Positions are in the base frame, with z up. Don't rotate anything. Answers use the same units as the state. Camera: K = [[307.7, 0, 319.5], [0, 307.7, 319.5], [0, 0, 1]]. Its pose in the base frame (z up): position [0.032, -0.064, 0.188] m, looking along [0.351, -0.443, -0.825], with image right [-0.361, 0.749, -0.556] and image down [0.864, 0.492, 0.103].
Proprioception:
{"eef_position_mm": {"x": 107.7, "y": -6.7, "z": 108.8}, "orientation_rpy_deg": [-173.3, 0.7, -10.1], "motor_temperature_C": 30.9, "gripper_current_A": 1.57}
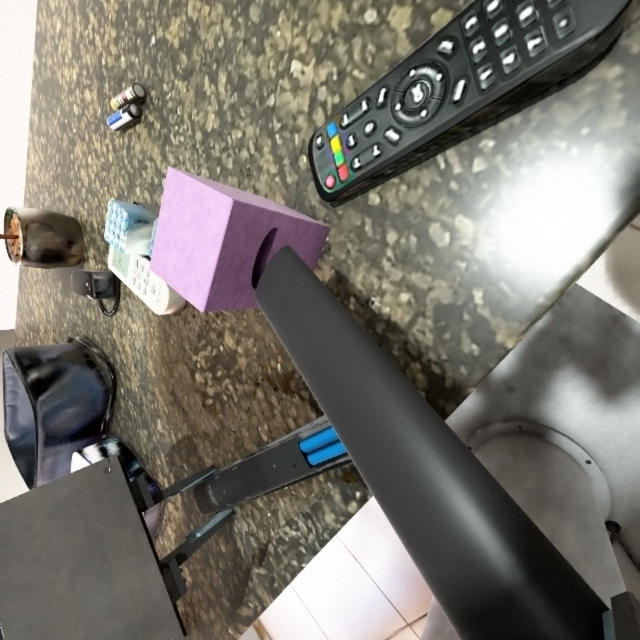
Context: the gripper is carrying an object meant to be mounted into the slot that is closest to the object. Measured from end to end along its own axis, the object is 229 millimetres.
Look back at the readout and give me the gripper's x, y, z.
{"x": 107.7, "y": -6.7, "z": 108.8}

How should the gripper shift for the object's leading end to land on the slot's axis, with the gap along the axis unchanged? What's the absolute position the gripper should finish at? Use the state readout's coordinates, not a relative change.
{"x": 105.1, "y": -6.7, "z": 100.3}
